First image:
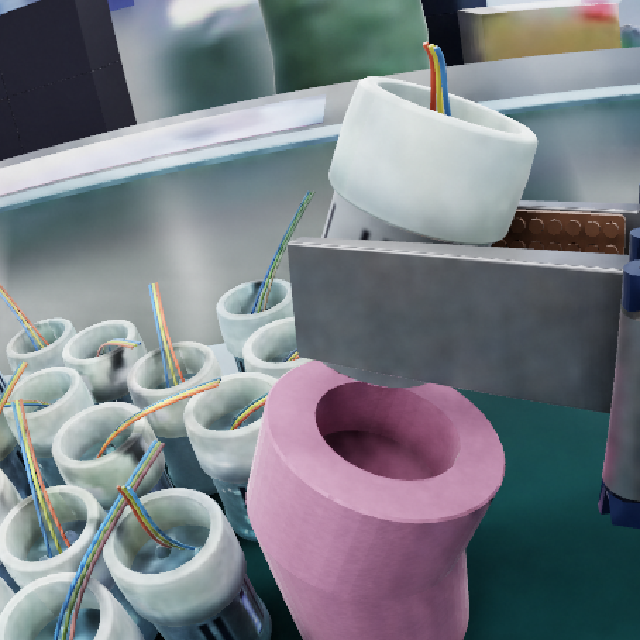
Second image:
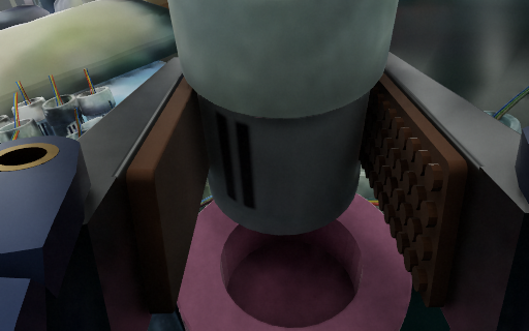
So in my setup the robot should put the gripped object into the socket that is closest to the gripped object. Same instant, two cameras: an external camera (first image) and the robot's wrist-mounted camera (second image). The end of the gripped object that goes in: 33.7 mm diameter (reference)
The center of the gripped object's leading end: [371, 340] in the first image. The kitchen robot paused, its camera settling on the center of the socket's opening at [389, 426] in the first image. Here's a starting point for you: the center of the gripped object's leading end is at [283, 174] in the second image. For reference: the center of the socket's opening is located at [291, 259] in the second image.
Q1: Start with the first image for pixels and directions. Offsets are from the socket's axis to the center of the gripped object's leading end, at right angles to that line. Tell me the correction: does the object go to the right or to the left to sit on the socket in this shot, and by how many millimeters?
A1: To the right, 9.9 millimeters

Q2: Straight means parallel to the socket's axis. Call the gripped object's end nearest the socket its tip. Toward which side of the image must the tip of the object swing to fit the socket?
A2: Right

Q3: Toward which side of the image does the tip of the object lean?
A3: Left

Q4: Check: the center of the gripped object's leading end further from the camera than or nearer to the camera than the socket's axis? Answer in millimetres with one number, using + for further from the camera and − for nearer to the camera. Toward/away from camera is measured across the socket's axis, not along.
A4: 1.1

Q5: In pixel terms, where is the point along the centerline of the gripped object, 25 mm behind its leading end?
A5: [406, 236]

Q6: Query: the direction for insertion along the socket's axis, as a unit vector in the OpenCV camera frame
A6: [-0.25, 0.88, 0.40]

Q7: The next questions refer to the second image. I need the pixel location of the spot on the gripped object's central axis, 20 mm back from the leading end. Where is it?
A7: [282, 107]

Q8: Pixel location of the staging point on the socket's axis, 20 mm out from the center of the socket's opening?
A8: [292, 207]

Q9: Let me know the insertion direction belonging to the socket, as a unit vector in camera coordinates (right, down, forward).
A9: [0.03, 0.70, 0.71]

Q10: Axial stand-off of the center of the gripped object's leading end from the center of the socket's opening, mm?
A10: 19.7 mm

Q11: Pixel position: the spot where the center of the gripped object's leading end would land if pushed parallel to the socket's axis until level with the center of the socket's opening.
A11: [283, 227]

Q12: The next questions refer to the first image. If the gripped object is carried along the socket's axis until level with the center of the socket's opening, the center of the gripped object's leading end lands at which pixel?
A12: [349, 410]

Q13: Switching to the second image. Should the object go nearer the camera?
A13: Yes

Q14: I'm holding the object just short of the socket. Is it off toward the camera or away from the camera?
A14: It's off away from the camera.
